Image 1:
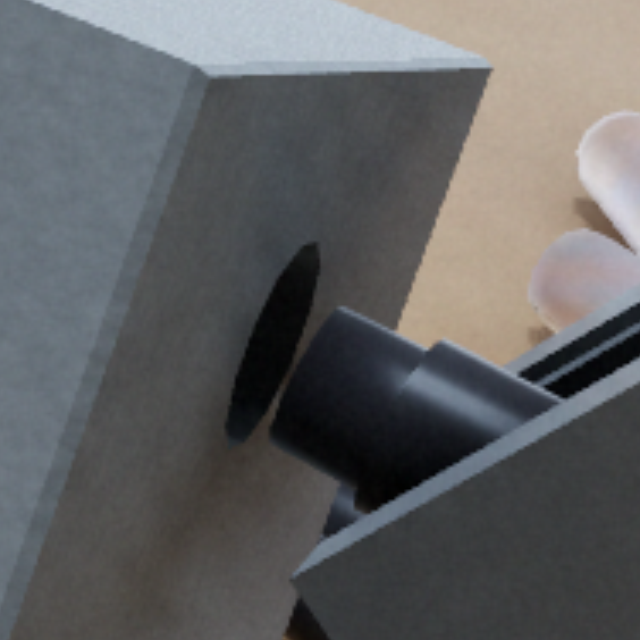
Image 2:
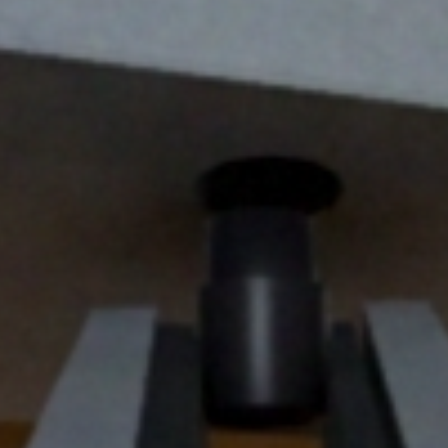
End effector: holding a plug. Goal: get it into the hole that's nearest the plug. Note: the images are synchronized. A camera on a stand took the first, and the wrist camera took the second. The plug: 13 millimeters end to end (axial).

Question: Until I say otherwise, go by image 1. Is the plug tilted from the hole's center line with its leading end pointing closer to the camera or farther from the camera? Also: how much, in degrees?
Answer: 3° closer

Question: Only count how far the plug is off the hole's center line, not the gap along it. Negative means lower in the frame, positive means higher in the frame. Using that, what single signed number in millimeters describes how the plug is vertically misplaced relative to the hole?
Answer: -0.7 mm

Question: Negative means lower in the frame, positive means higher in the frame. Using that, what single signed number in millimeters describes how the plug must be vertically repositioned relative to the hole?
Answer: +0.7 mm

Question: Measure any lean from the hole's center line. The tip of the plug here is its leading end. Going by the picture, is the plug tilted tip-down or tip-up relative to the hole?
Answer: tip-up

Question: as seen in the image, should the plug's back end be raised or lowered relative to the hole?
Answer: it should be raised.
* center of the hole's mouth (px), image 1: (273,344)
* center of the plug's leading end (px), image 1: (306,374)
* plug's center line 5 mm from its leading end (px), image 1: (409,428)
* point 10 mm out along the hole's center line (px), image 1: (488,431)
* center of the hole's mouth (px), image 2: (268,190)
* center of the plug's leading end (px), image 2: (259,222)
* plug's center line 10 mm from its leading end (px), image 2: (263,382)
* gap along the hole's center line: 1.9 mm
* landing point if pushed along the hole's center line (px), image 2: (259,193)
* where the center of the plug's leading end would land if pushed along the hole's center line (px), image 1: (266,358)

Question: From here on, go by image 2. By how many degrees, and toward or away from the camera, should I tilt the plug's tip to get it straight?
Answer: 6 degrees, away from the camera.

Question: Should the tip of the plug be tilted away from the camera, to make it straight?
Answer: Yes
